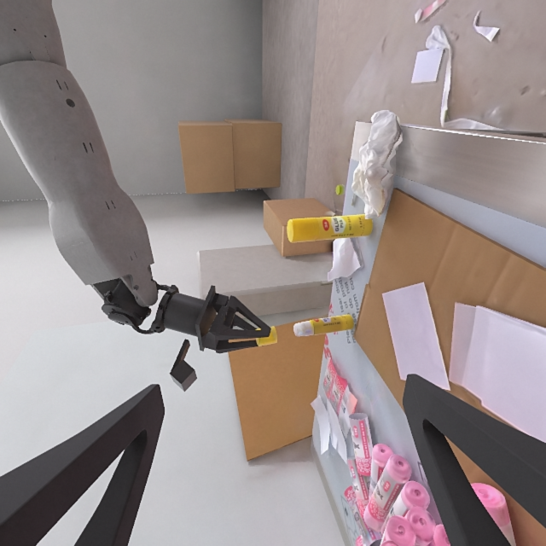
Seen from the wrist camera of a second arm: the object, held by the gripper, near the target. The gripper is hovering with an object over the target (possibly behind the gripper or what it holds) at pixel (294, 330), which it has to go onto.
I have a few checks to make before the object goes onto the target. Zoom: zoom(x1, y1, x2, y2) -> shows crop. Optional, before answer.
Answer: zoom(220, 290, 320, 390)
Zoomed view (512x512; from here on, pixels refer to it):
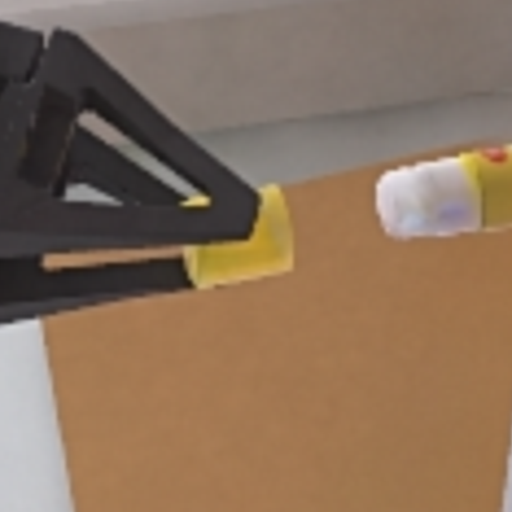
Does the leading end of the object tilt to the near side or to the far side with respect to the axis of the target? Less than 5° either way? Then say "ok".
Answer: ok
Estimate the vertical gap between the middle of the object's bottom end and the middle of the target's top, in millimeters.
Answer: 32 mm
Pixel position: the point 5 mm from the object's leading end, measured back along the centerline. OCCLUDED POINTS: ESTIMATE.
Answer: (265, 231)
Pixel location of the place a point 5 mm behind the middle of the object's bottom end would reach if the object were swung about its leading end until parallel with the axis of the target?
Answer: (265, 230)
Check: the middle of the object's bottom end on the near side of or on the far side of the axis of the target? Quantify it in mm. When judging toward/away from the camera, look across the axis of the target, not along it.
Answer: Can't tell exactly from this view: probably between 18 mm to the near side and 3 mm to the far side. I'd look again from closer, or from another side.
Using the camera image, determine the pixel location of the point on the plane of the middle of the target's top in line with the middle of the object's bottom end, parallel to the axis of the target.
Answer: (383, 211)
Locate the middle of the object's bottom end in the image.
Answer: (281, 228)
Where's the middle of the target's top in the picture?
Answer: (382, 207)
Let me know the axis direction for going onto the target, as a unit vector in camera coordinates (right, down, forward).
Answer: [0.97, -0.11, 0.23]
